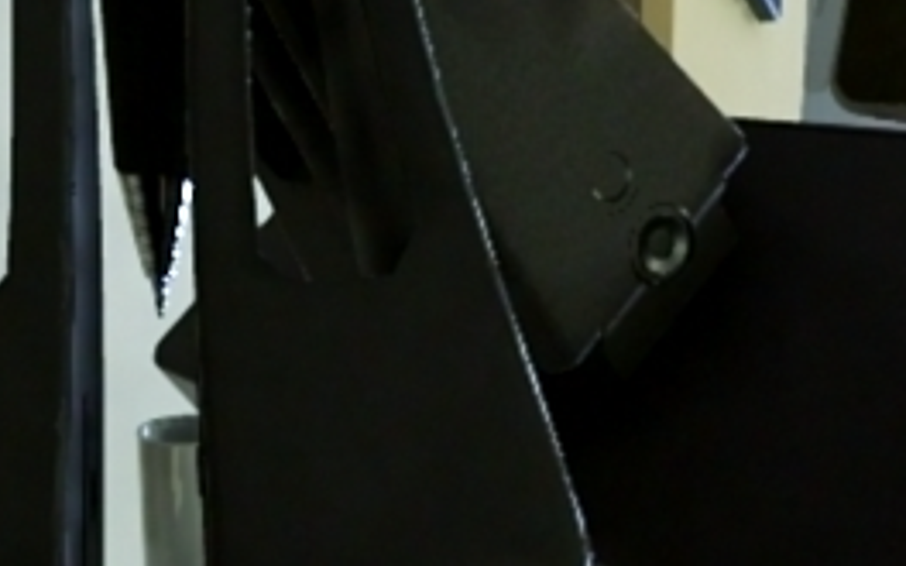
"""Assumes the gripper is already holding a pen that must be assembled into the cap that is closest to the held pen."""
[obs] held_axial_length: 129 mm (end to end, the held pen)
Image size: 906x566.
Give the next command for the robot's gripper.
Swing the pen's tail end 9° away from the camera, pivoting on its leading end. Shift the pen 2 mm right and 8 mm away from the camera. Then guide it straight in.
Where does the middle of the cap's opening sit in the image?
(187, 429)
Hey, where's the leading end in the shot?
(160, 318)
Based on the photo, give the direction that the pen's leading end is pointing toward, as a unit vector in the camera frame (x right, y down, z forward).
[0.03, 0.91, 0.42]
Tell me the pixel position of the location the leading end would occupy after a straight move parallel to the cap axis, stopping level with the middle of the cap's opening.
(167, 462)
